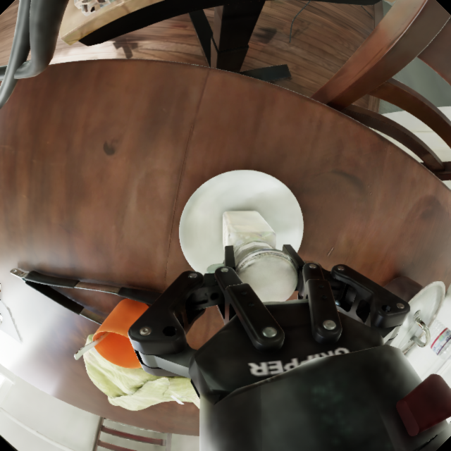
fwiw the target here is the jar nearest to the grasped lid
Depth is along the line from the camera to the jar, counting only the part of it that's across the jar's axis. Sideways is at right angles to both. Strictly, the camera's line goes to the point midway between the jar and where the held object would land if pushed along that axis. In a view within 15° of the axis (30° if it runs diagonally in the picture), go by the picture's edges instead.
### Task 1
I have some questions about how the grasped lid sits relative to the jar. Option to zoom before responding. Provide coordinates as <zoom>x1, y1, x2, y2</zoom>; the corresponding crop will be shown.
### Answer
<zoom>210, 230, 310, 330</zoom>
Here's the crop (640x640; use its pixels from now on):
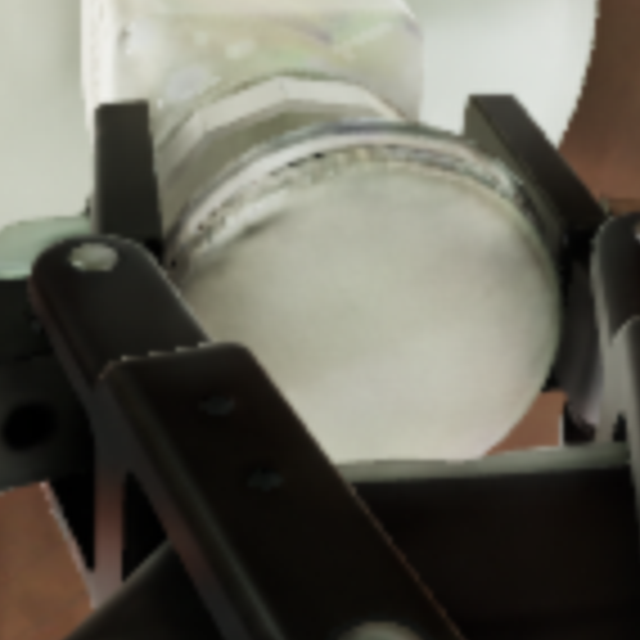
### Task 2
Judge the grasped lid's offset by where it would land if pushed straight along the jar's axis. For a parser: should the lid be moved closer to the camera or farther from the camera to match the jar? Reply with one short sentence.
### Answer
It should be moved farther from the camera.
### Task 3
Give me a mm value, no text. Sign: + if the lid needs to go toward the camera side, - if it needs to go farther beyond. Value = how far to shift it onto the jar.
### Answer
-1.6
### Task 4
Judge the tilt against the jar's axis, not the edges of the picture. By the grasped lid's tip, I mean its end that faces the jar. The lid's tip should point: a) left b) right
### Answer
a
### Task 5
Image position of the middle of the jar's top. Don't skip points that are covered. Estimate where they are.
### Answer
x=298, y=245
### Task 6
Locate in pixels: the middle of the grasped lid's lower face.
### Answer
x=350, y=301
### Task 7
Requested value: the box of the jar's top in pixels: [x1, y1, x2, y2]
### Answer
[139, 99, 450, 376]
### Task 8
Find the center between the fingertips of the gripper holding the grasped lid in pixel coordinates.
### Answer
x=301, y=157
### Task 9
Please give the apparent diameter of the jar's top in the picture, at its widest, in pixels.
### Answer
318
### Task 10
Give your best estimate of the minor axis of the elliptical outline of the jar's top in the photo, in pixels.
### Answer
267
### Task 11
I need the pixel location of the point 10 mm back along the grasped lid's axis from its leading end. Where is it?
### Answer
x=366, y=353
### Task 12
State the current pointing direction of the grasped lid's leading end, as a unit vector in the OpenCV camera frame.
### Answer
[0.00, -0.32, 0.95]
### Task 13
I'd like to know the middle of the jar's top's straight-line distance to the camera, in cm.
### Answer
16.4 cm
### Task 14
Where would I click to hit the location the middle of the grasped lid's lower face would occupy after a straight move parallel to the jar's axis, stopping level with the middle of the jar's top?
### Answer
x=317, y=225
